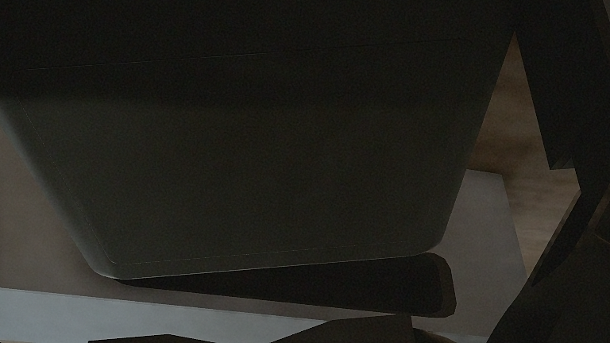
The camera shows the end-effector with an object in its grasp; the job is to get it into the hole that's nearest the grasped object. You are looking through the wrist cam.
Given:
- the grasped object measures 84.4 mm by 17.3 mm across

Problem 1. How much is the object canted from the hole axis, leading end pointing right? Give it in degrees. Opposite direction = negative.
11
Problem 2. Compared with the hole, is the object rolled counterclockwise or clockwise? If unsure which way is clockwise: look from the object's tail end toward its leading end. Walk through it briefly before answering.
Across its leading end, its midline runs from (115, 255) to (418, 231)
Matched to the hole, that would run from (116, 243) to (420, 243)
So it's rolled about 5° counterclockwise
So: Counterclockwise
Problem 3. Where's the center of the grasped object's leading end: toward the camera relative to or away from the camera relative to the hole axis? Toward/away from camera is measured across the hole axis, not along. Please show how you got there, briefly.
Leading end at (268, 243), hole at (290, 267)
Gap along the axis ≈ 13.0 mm
Pushed straight in, it lands at (259, 269)
Its miss has a component of 13.2 px toward the camera
Scale that way ≈ 3.19 px/mm
Offset = 13.2 / 3.19 = 4.1 mm
So: Toward
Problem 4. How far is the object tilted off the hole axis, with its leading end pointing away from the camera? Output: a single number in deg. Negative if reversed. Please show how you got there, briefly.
Leading end at (268, 243)
50 mm back along its center line: (254, 119)
If it were straight, that would be at (317, 104)
The difference has a component of 30.3 px toward the camera
At about 3.69 px/mm, that's 30.3 / 3.69 = 8.2 mm
Its tail end leans asin(8.2 / 50) = 9° that way, so its leading end points away from the camera
So: 9
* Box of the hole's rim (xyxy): [120, 218, 445, 316]
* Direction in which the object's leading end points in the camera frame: [0.01, 0.55, 0.83]
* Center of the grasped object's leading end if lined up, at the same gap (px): (301, 241)
